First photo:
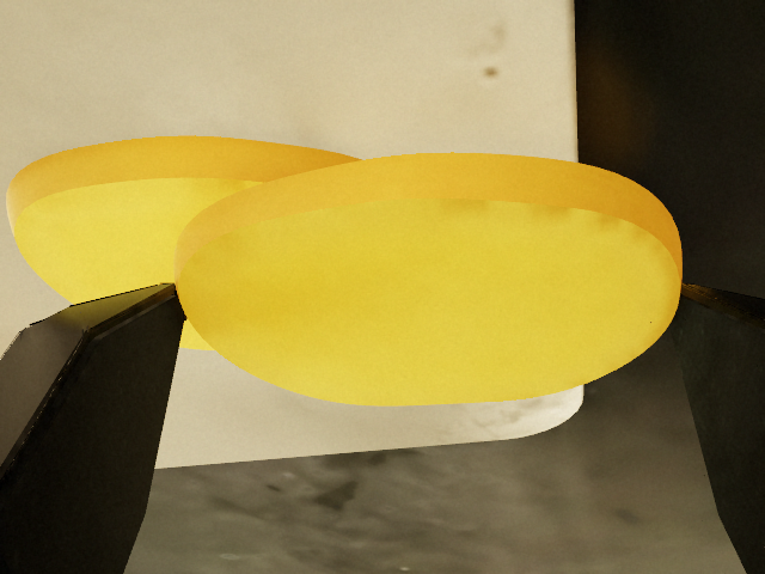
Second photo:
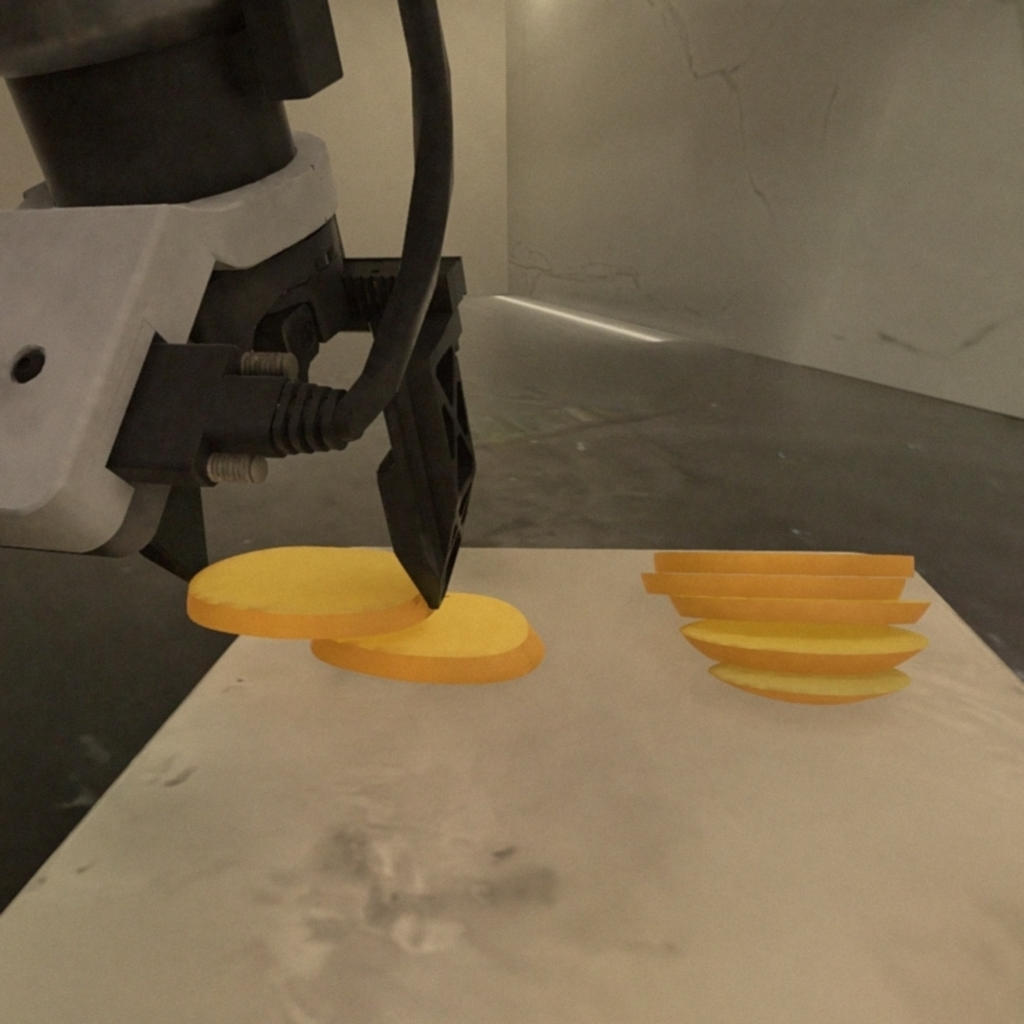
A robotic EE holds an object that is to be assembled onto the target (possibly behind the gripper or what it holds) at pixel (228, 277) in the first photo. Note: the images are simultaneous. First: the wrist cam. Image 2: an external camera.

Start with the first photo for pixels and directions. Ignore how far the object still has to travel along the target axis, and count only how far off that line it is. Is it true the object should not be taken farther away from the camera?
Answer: No
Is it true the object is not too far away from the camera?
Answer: Yes
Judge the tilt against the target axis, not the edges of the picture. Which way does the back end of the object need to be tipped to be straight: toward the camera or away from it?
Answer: The back end needs to be tipped away from the camera.
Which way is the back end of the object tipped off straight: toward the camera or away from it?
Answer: The back end is tipped toward the camera.
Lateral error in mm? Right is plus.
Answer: 29.8 mm
